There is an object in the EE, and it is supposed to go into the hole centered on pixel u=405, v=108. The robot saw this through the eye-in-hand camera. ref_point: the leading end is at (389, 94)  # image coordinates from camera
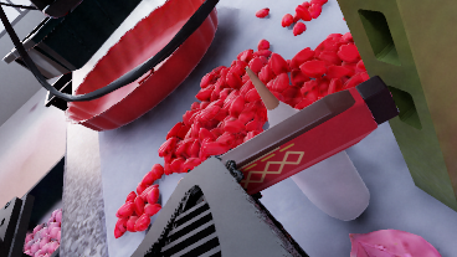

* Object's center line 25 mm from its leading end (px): (313, 134)
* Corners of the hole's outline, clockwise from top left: (386, 84), (410, 93), (423, 131), (400, 120)
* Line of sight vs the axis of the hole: 66 deg
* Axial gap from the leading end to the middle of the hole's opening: 0.0049 m
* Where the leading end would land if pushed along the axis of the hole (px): (401, 83)
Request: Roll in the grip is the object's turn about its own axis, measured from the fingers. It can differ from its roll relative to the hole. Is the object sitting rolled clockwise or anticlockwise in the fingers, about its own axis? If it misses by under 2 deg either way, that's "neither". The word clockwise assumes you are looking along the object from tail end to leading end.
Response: Clockwise
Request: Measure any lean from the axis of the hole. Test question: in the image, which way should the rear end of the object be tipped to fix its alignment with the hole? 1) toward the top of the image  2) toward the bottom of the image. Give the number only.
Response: 2
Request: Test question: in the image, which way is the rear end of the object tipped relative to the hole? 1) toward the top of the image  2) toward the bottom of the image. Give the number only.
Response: 1
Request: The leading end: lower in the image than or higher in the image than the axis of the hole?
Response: Higher
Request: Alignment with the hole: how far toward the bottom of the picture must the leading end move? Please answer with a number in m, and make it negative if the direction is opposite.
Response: 0.0063
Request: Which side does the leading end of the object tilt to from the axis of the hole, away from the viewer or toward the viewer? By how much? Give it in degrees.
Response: 16 deg toward
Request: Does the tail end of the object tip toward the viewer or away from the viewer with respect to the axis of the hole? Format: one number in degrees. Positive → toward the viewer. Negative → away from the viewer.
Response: -16
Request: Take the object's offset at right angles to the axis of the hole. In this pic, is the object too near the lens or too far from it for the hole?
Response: Too near
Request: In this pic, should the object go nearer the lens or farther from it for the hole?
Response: Farther
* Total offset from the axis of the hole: 0.0131 m
